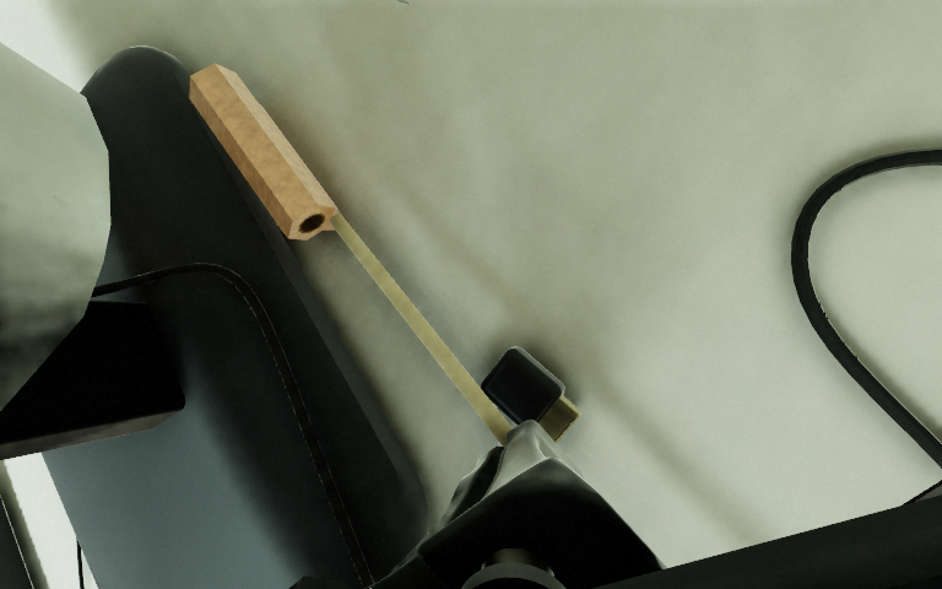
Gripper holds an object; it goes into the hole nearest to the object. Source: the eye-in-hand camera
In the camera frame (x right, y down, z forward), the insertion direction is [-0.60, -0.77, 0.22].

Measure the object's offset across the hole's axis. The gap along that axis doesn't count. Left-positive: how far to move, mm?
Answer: 6.6 mm
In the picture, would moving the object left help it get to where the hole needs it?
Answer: Yes
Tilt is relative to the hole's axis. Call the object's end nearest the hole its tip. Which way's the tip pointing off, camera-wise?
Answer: Away from the camera.
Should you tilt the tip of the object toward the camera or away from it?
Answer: toward
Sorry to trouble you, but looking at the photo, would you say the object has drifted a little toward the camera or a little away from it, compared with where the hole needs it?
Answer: away
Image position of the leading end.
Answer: (335, 218)
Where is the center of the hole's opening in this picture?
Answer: (312, 223)
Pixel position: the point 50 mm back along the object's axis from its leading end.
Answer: (430, 339)
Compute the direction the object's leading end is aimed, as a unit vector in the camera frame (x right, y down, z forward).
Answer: [-0.62, -0.73, 0.31]
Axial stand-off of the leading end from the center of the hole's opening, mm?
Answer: 0.7 mm
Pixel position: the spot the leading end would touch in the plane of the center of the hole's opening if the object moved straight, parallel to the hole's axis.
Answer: (334, 217)
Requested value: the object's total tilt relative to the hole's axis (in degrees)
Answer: 6 degrees
